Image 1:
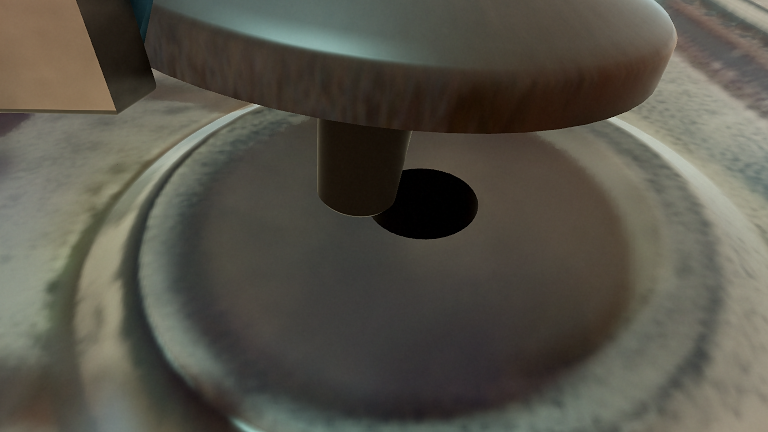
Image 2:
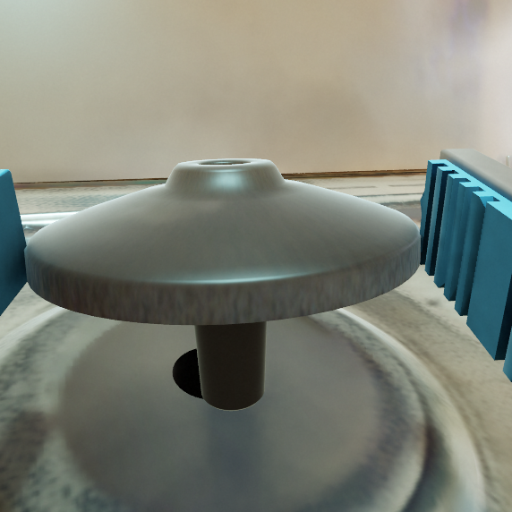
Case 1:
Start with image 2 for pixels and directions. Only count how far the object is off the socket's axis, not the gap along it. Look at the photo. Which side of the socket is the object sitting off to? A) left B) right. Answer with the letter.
B
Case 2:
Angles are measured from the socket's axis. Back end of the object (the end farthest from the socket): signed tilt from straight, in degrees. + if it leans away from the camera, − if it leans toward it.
7°
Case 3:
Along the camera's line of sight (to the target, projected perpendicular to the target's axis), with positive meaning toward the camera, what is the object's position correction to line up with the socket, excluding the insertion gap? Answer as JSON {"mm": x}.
{"mm": -12}
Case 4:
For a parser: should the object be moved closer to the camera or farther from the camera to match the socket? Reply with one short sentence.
It should be moved farther from the camera.
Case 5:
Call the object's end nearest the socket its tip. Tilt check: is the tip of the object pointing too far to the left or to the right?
right
